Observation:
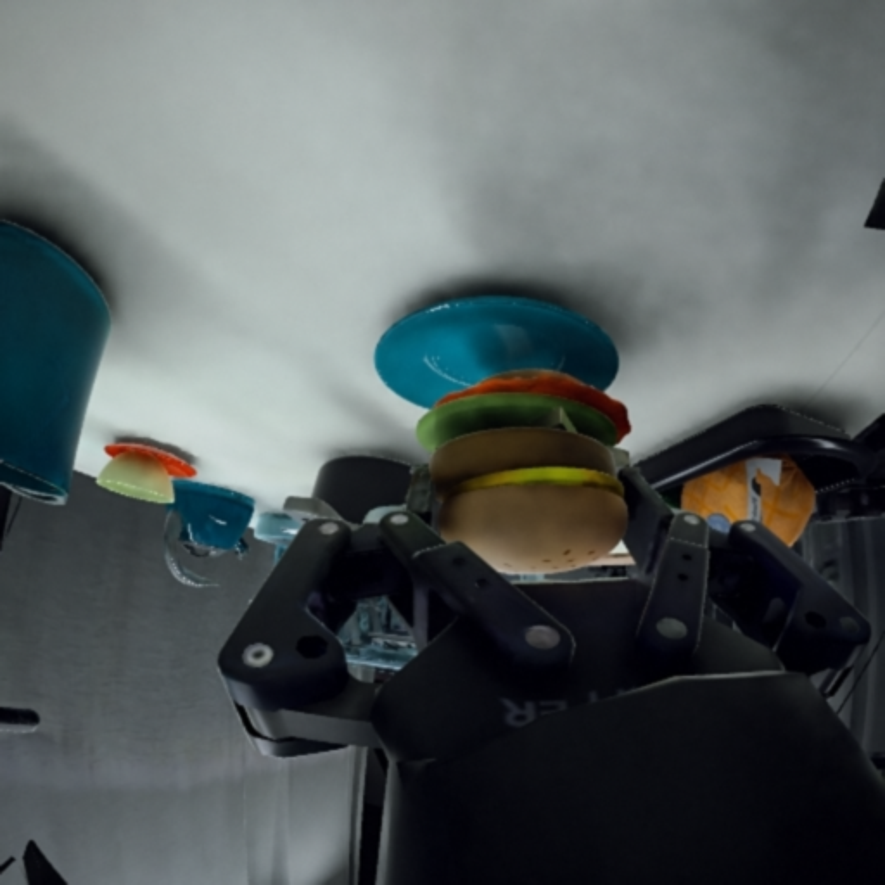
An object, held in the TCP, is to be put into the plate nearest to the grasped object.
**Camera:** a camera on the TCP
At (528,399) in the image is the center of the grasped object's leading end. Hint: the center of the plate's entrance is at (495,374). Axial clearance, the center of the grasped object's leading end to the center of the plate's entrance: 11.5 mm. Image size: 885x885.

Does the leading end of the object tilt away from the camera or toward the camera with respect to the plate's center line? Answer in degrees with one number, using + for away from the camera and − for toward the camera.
2.1
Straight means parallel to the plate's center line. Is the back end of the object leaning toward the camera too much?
Yes
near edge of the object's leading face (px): (530,366)
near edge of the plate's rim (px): (490,304)
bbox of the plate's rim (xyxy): [380, 305, 611, 419]
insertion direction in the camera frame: [0.06, -0.94, 0.33]
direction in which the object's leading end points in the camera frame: [0.04, -0.93, 0.37]
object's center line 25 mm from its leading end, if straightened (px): (528,460)
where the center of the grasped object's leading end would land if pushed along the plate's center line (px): (527,373)
